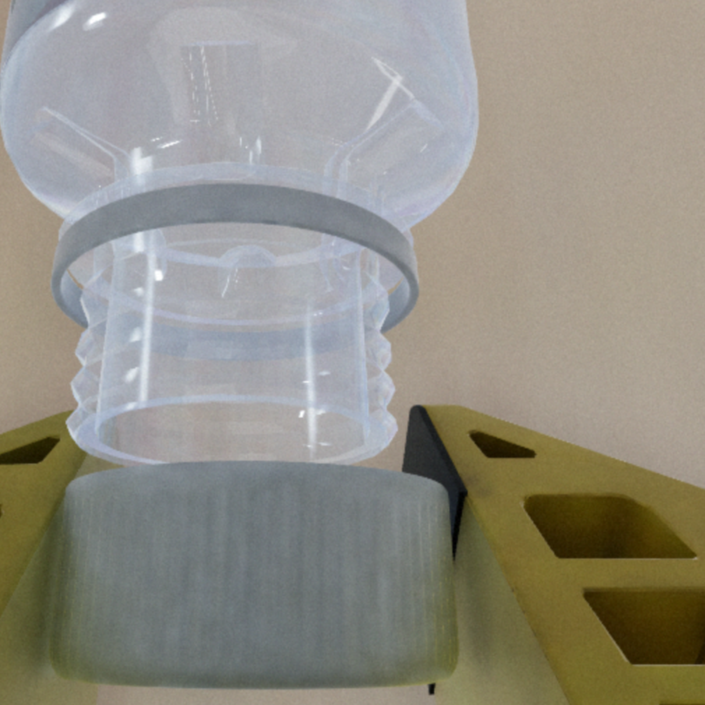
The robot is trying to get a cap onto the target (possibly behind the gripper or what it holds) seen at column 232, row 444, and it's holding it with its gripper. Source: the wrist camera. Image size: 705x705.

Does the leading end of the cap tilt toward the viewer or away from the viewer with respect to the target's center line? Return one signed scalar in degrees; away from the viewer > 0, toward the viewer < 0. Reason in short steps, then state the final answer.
If it were straight, the cap would be seen about 80° from end-on
It's seen about 82° from end-on
Its tail end leans 82 - 80 = 2° away from the viewer, so its leading end points toward the viewer
=> -2
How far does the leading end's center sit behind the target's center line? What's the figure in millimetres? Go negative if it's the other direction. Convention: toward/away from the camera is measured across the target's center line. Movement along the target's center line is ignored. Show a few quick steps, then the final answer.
Leading end at [257, 493], target at [232, 444]
Gap along the axis ≈ 2.9 mm
Pushed straight on, it lands at [258, 461]
Its miss has a component of 17.2 px away from the viewer
Scale that way ≈ 2.46 px/mm
Offset = 17.2 / 2.46 = 7.0 mm
=> 7.0
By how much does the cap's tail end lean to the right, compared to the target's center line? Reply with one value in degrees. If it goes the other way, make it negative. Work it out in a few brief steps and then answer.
Leading end at [257, 493]
10 mm back along its center line: [255, 615]
If it were straight, that would be at [256, 614]
The difference has a component of 1.0 px to the left
At about 11.48 px/mm, that's 1.0 / 11.48 = 0.1 mm
Its tail end leans asin(0.1 / 10) = 1° that way, so its leading end points to the right
=> -1
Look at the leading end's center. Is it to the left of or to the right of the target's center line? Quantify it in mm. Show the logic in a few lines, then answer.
Leading end at [257, 493], target at [232, 444]
Gap along the axis ≈ 2.9 mm
Pushed straight on, it lands at [258, 461]
Its miss has a component of 25.4 px to the right
Scale that way ≈ 10.97 px/mm
Offset = 25.4 / 10.97 = 2.3 mm
=> 2.3 mm right
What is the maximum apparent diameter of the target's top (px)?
333
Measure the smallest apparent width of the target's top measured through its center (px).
79
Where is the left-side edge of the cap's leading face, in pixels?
[69, 491]
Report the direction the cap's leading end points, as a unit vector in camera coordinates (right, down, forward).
[0.01, -0.88, 0.47]
